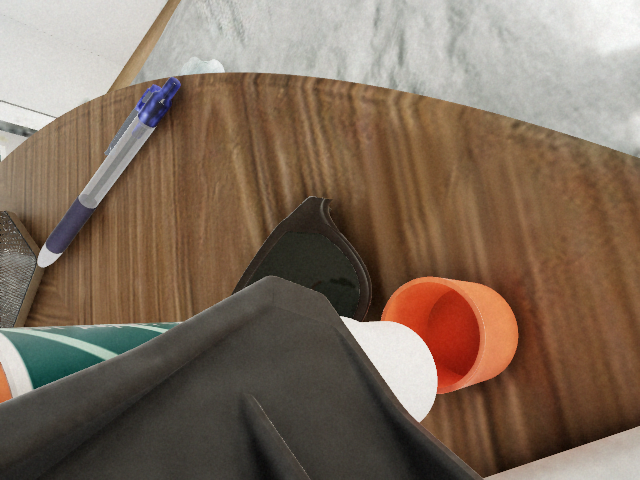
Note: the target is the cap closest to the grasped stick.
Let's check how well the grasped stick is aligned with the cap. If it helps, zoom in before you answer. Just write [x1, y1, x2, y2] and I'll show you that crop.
[270, 170, 580, 480]
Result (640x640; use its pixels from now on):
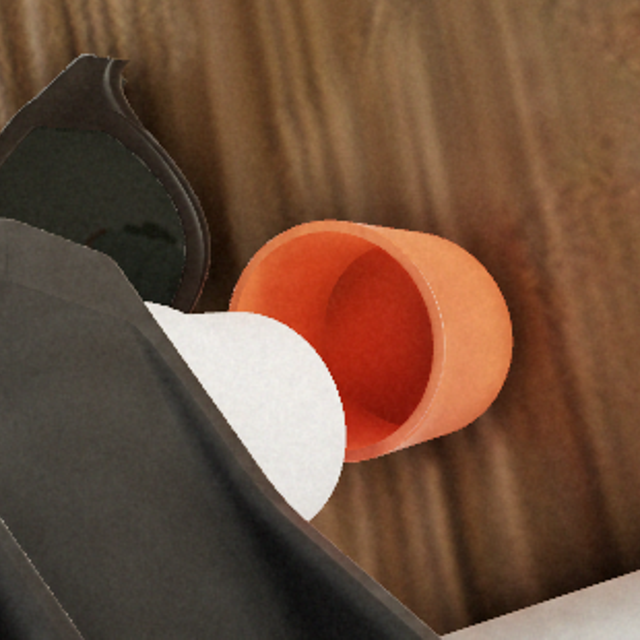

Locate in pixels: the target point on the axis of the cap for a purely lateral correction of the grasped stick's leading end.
(288, 342)

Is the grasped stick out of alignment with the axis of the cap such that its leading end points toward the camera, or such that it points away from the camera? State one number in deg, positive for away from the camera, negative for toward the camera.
+1

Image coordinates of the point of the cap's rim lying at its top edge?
(308, 232)

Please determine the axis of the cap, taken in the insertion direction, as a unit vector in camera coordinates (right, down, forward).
[0.61, 0.11, 0.78]

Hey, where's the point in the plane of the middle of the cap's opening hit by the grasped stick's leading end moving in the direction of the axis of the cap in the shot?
(283, 415)

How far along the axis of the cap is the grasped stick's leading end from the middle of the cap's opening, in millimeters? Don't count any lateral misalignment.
9.2 mm

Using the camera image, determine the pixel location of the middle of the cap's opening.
(327, 339)

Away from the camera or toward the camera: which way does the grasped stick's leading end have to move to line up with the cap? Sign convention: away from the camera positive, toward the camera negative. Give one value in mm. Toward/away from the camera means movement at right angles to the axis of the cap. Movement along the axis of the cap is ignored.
-7.1

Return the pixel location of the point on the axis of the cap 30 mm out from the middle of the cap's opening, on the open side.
(177, 350)

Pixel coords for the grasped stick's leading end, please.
(242, 423)

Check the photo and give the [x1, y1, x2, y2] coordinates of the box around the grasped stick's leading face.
[151, 312, 345, 537]

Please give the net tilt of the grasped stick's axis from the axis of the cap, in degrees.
1 degree
